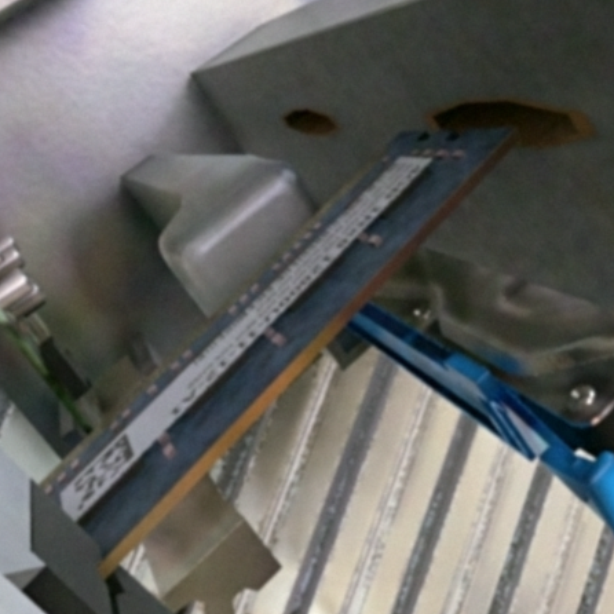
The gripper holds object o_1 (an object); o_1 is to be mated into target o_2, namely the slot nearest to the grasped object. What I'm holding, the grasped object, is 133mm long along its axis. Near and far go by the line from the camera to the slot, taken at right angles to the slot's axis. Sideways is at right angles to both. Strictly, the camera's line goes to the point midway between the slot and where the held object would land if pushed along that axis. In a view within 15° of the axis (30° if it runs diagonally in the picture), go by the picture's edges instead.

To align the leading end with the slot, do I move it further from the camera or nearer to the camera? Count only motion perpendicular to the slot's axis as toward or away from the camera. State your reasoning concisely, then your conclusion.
Leading end at (454, 133), slot at (494, 122)
Gap along the axis ≈ 4.3 mm
Pushed straight in, it lands at (477, 114)
Its miss has a component of 7.7 px further from the camera
Scale that way ≈ 3.16 px/mm
Offset = 7.7 / 3.16 = 2.4 mm
Answer: nearer
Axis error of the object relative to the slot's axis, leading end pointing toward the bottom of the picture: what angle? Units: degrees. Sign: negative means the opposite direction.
-5
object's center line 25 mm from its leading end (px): (319, 269)
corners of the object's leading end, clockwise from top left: (400, 131), (517, 127), (523, 136), (405, 137)
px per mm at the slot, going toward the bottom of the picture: 7.8
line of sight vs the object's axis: 67 degrees
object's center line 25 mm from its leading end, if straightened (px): (306, 254)
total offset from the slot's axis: 3.3 mm
